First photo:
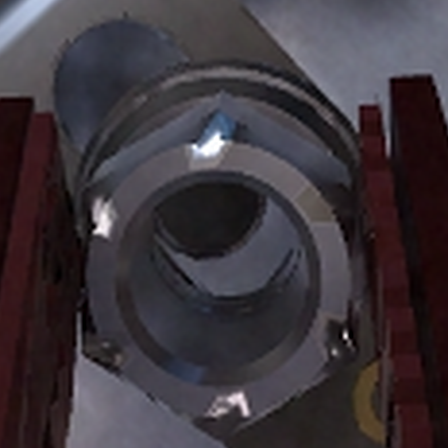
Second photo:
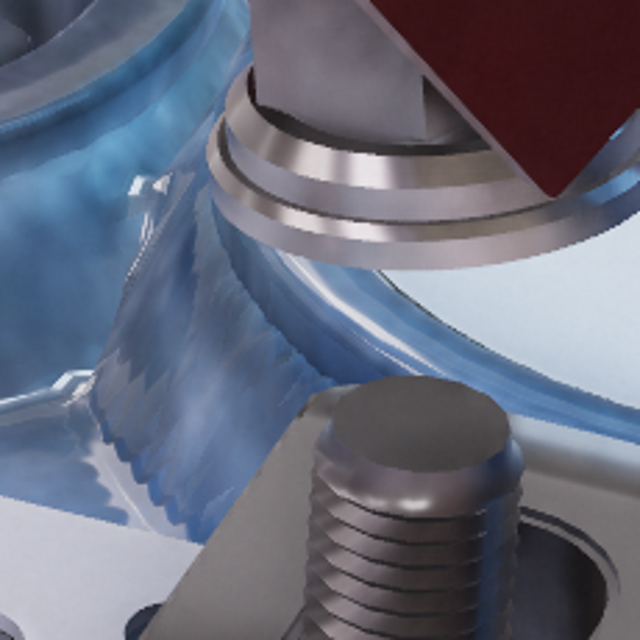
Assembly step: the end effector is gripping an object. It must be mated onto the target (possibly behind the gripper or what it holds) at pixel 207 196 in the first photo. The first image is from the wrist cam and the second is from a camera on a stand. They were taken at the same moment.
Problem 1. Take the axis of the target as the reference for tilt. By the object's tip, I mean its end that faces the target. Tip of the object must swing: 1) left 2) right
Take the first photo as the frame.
1
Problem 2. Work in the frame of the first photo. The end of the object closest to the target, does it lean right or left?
It leans right.
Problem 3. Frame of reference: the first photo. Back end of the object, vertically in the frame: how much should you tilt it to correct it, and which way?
4°, up
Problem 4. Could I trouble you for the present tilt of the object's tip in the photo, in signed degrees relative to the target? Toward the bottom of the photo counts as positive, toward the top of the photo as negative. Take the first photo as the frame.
-4°
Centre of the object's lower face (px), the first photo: (226, 218)
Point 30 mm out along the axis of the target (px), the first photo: (234, 230)
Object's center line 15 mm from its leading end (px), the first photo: (221, 250)
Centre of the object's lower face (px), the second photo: (441, 164)
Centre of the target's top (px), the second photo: (420, 423)
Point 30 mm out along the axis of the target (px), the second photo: (447, 53)
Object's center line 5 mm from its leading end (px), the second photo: (437, 99)
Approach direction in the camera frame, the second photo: [-0.01, 0.86, 0.51]
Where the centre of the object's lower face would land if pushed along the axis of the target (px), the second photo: (422, 423)
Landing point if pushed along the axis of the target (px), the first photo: (208, 195)
